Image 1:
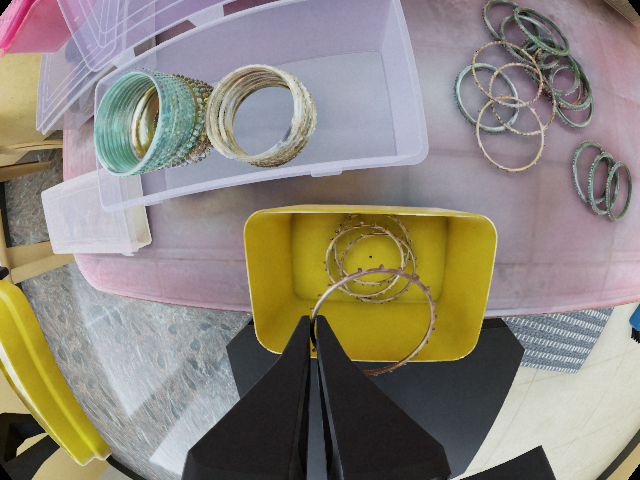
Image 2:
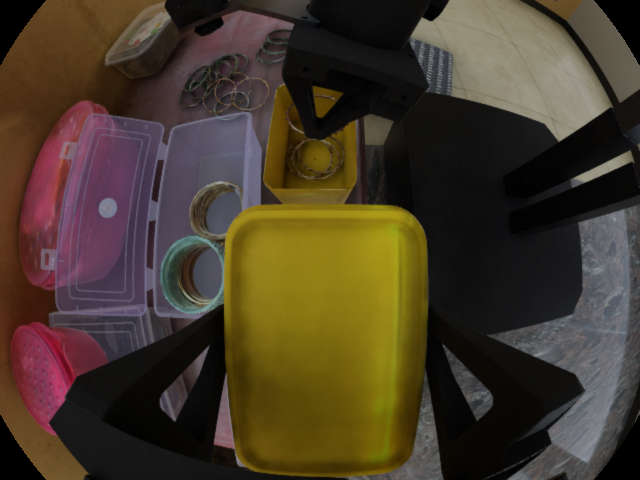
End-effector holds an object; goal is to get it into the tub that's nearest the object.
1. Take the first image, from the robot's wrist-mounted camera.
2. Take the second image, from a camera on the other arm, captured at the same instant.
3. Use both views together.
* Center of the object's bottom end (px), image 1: (374,326)
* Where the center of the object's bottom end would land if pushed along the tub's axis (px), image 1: (373,304)
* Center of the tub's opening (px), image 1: (369,294)
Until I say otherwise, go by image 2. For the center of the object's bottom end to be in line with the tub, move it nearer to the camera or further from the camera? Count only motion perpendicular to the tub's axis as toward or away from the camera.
Nearer
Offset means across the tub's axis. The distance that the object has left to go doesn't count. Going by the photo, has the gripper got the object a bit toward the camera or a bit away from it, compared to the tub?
A bit away from the camera, 1.8 mm.
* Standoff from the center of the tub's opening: 20.6 mm
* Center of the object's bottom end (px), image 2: (317,114)
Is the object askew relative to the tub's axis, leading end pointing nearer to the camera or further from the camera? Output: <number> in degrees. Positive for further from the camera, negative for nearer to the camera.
-10
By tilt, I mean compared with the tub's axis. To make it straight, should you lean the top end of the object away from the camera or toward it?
toward
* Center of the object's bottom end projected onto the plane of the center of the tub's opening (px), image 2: (318,127)
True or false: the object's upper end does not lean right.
false
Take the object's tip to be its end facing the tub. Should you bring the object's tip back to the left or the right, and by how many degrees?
The right, 3°
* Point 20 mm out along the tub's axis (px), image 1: (369,314)
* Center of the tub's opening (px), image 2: (312,129)
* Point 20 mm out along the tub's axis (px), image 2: (311,117)
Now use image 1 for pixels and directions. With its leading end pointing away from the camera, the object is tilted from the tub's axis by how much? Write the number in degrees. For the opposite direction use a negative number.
-3
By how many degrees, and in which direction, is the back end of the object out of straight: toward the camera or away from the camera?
3°, away from the camera
